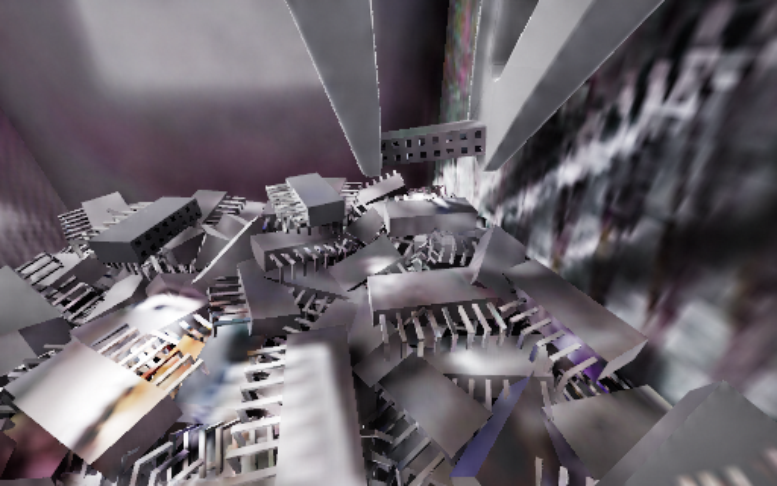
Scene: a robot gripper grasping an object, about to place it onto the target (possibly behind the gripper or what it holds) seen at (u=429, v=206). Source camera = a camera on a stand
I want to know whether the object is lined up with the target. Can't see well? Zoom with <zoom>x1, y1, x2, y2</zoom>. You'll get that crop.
<zoom>340, 90, 530, 280</zoom>
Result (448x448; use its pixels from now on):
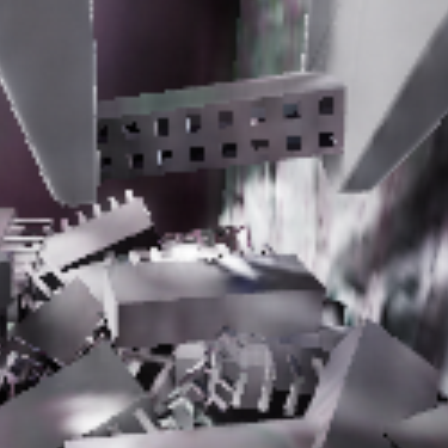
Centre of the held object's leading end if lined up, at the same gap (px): [222, 146]
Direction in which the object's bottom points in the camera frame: [0.16, 0.85, 0.50]
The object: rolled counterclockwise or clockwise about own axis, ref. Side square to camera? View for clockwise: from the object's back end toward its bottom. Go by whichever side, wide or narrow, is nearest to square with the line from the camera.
Clockwise
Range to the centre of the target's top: 7.1 cm
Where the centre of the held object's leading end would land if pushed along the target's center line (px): [206, 276]
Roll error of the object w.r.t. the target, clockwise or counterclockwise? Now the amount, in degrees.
Clockwise, 18°
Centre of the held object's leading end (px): [216, 146]
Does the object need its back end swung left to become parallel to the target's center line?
No
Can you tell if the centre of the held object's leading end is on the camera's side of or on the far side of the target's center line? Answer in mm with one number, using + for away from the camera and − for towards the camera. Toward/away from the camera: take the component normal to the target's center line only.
0.0
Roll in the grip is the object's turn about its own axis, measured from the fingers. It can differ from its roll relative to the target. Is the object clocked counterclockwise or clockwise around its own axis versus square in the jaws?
Clockwise
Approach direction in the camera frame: [0.00, 0.84, 0.54]
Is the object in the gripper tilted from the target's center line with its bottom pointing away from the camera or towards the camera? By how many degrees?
Towards, 1°
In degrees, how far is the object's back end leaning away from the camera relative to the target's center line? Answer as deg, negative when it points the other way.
1
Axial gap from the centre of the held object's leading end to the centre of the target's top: 12.9 mm
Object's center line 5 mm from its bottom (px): [211, 88]
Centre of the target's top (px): [211, 276]
